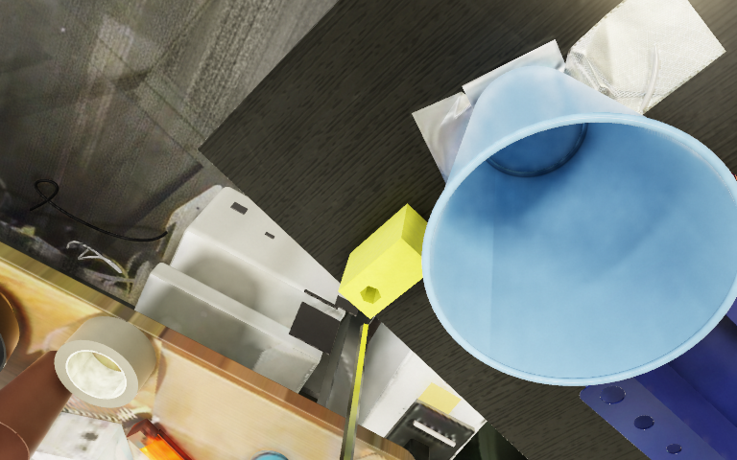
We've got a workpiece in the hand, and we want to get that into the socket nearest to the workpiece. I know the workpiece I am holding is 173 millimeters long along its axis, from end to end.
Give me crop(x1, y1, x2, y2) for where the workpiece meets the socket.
crop(310, 280, 420, 390)
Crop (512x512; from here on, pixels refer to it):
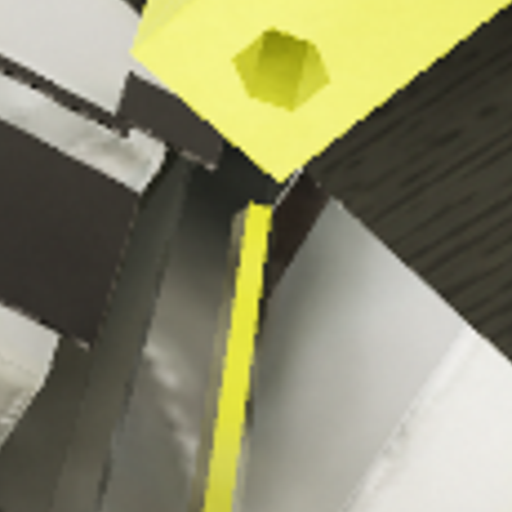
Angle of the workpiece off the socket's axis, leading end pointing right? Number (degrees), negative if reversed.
-1
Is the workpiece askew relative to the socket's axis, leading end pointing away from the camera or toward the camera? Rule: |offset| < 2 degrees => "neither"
Away
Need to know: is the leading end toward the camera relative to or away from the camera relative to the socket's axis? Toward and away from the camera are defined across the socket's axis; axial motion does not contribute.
Away
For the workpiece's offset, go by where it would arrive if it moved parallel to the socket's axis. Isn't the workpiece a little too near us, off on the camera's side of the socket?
No
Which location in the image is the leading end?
(256,218)
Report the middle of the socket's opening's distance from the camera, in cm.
29.7 cm
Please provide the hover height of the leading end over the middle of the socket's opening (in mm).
15.5 mm
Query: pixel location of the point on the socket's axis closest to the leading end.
(262,152)
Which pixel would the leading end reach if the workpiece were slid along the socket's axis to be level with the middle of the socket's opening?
(275,134)
